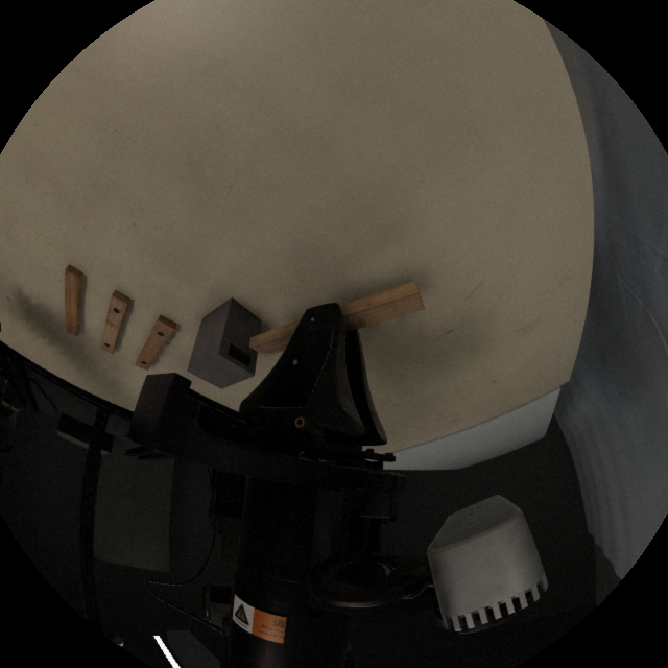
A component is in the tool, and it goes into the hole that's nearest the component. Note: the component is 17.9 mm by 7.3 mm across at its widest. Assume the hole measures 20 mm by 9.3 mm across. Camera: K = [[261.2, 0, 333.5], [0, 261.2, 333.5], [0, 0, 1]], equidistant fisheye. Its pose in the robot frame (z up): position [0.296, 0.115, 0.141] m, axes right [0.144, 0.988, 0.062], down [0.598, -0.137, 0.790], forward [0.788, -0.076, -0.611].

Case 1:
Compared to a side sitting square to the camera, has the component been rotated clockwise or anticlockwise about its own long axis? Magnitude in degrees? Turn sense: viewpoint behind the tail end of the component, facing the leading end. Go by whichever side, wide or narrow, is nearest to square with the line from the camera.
Clockwise, 34 deg

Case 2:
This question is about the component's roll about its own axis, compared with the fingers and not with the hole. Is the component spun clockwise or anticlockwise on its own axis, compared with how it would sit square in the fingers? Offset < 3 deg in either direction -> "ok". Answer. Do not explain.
Anticlockwise

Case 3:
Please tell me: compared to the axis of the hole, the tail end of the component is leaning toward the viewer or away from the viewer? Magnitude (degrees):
Away, 1 deg

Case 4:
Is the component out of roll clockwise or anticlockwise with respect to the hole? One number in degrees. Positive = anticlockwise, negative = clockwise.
+7

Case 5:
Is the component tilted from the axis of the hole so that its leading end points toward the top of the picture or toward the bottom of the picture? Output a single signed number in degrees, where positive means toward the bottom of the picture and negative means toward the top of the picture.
-6

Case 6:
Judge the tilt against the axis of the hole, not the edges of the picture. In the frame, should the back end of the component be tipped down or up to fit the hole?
up

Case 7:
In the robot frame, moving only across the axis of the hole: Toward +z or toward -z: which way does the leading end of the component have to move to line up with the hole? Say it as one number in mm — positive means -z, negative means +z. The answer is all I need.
-3.3

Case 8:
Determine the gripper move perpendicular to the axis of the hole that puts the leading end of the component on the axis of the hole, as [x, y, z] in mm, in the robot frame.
[-3.9, -1.7, 3.3]

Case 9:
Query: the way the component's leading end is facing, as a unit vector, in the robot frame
[0.32, -0.95, -0.06]

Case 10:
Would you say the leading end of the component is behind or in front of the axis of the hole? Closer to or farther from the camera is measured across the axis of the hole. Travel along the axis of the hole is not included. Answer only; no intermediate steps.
Behind
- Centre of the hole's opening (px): [239, 355]
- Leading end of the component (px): [258, 347]
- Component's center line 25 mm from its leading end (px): [288, 337]
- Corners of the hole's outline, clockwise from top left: [230, 342], [250, 356], [249, 367], [228, 354]
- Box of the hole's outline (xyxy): [228, 342, 250, 367]
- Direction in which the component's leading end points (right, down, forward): [-0.89, 0.27, 0.36]
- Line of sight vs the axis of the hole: 47 deg
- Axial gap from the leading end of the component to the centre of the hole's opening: 14.1 mm
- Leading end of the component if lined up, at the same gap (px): [253, 348]
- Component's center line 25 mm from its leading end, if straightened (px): [286, 334]
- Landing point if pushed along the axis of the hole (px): [244, 353]
